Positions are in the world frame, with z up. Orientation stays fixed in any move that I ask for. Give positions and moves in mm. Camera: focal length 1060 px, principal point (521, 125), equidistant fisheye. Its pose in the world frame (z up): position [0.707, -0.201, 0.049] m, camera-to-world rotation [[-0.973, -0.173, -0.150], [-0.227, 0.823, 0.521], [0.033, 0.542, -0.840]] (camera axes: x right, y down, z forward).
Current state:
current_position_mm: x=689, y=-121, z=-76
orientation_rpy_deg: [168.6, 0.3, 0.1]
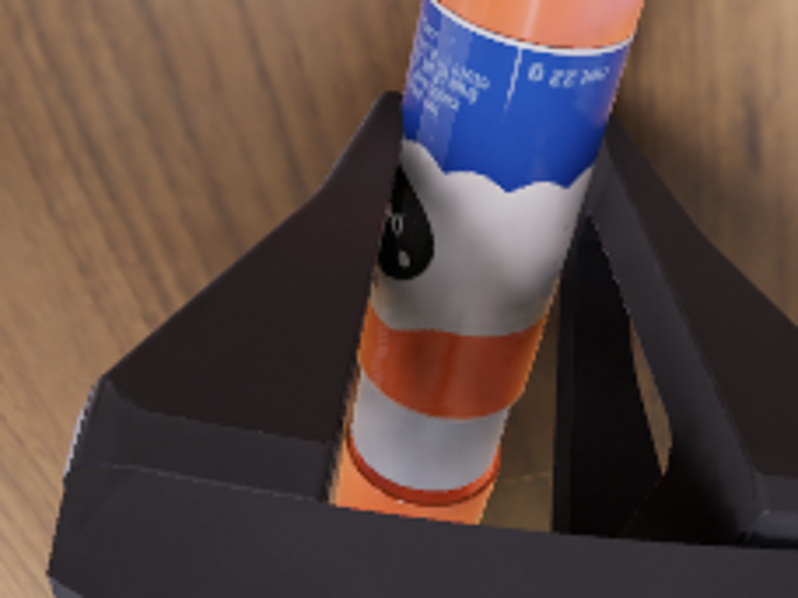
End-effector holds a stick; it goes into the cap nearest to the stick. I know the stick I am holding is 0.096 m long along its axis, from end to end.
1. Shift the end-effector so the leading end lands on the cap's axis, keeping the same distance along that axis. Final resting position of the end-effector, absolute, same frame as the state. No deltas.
x=688, y=-121, z=-80
